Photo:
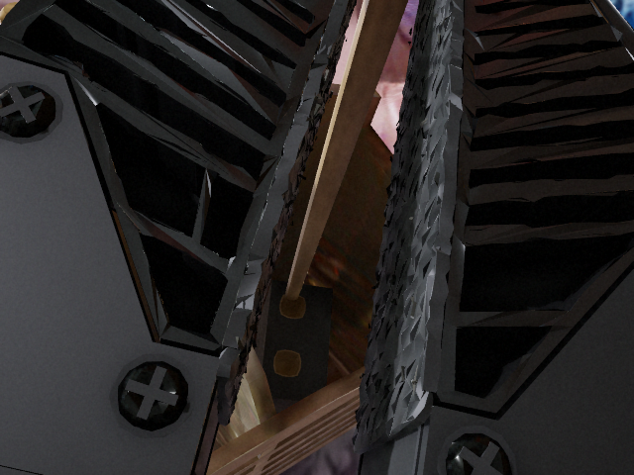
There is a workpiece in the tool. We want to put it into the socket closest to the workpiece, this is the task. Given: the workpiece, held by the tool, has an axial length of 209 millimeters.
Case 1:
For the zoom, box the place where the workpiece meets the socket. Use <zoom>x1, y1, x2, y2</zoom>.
<zoom>250, 250, 350, 350</zoom>
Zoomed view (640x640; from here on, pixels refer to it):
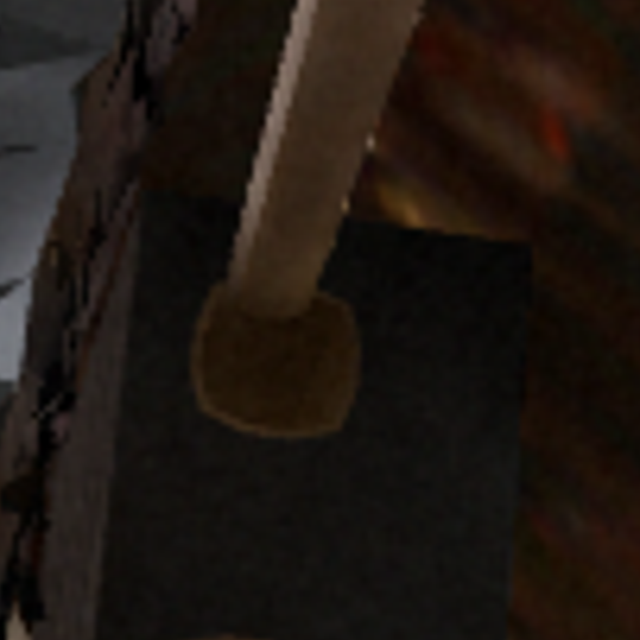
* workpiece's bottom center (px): [271, 280]
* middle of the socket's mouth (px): [276, 357]
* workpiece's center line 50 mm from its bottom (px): [349, 33]
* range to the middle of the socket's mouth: 26.3 cm
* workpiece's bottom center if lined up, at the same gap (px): [285, 335]

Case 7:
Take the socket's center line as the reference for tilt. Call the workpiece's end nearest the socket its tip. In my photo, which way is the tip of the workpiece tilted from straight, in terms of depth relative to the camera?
Away from the camera

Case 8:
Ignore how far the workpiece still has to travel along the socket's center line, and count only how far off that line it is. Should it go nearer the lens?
Yes
